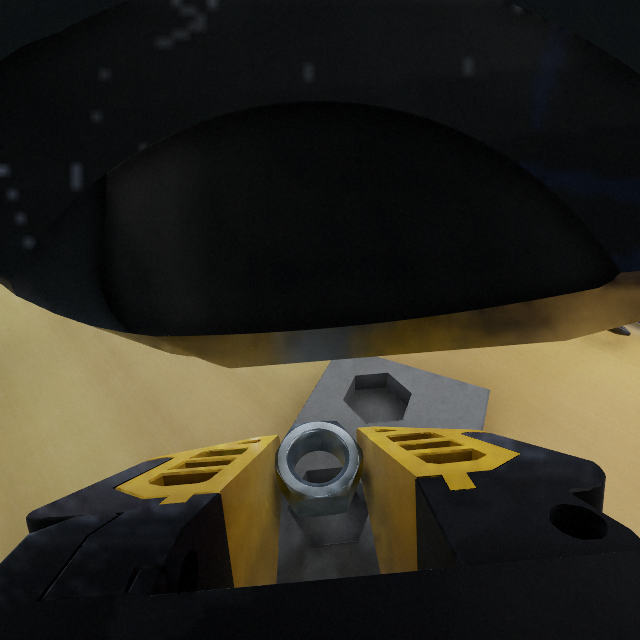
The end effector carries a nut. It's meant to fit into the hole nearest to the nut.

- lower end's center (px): [319, 476]
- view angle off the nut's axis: 26.5°
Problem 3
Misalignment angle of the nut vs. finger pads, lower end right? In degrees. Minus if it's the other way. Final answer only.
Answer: -1.4
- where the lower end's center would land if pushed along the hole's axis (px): [321, 504]
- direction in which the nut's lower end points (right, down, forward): [0.02, 0.74, 0.67]
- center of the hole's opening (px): [330, 503]
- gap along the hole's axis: 17.5 mm
